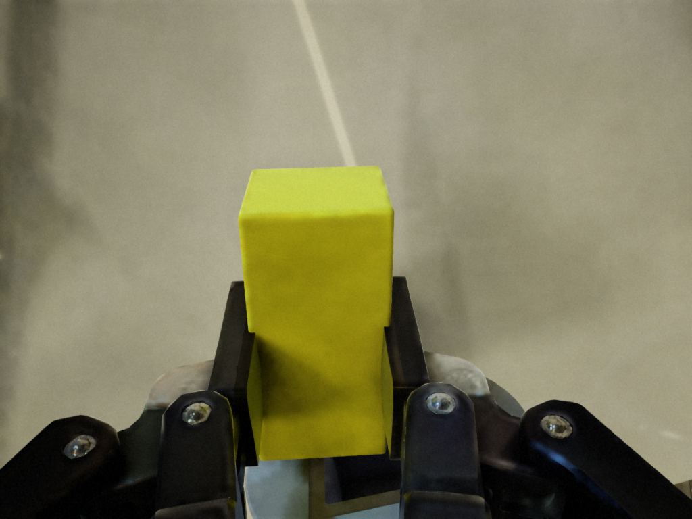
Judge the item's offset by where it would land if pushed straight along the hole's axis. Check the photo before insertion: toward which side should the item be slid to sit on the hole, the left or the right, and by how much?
The right, 13.5 mm

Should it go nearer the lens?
Yes

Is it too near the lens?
No

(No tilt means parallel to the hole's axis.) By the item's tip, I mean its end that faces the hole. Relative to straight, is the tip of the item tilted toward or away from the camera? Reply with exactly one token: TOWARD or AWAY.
AWAY

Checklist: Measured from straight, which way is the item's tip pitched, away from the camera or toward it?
The tip is pitched 3° away from the camera.

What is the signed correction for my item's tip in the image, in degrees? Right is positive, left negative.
10°

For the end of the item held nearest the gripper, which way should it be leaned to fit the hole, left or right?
left

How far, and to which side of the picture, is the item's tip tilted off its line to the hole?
10° to the left
